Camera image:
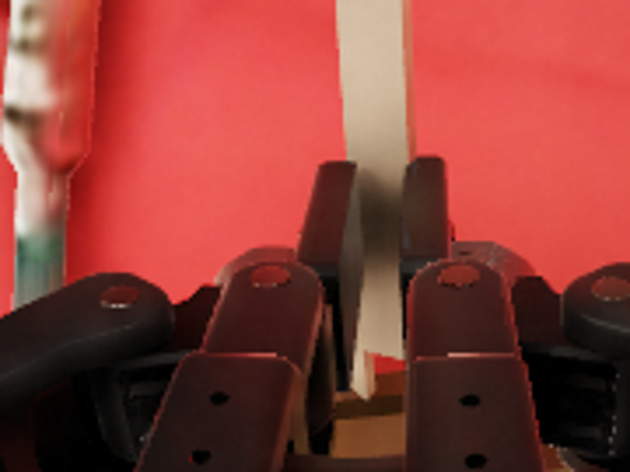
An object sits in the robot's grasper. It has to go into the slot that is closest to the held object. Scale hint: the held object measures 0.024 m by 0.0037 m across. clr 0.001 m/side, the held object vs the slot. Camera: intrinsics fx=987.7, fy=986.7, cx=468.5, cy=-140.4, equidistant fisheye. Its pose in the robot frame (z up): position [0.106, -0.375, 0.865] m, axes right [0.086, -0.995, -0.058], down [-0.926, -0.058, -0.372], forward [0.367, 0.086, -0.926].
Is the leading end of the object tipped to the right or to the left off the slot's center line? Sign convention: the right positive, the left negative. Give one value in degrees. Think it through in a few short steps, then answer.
Leading end at (398, 401)
50 mm back along its center line: (382, 175)
If it were straight, that would be at (340, 183)
The difference has a component of 43.0 px to the right
At about 6.1 px/mm, that's 43.0 / 6.1 = 7.0 mm
Its tail end leans asin(7.0 / 50) = 8° that way, so its leading end points to the left
Final answer: -8

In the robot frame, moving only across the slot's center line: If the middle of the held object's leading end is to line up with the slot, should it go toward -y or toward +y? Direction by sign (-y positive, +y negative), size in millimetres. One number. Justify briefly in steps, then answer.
Move to the right ≈ -0.4 mm, along [0.34, -0.93, -0.17]
Move away from the viewer ≈ 0.4 mm, along [0.49, 0.33, -0.81]
y: -0.4 × -0.93 + 0.4 × 0.33 = 0.5 mm
Final answer: -0.5

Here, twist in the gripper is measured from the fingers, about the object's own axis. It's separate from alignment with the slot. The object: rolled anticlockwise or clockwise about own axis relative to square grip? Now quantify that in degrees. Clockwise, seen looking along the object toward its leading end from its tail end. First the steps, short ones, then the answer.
Across its leading end, its midline runs from (360, 392) to (437, 410)
Square in the fingers, that would run from (357, 401) to (440, 400)
So it's rolled about 22° clockwise
Final answer: Clockwise, 22 degrees

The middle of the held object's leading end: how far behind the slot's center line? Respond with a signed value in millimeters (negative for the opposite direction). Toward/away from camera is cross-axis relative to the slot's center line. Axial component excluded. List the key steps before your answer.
Leading end at (398, 401), slot at (397, 404)
Gap along the axis ≈ 1.1 mm
Pushed straight in, it lands at (399, 405)
Its miss has a component of 1.5 px toward the viewer
Scale that way ≈ 3.47 px/mm
Offset = 1.5 / 3.47 = 0.4 mm
Final answer: -0.4

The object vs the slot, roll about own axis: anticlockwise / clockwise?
Clockwise

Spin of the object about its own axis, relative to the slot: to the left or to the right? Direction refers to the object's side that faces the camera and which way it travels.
Left

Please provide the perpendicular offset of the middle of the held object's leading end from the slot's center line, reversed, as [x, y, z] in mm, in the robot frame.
[0.1, 0.5, -0.3]

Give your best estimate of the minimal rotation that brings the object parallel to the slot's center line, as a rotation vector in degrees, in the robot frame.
[-4, -3, 6]
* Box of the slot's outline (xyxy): [328, 386, 466, 420]
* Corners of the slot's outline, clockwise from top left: (331, 401), (465, 386), (466, 406), (328, 420)
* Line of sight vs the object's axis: 48 degrees
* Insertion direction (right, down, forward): [0.16, 0.96, 0.22]
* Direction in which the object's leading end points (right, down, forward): [0.02, 0.98, 0.18]
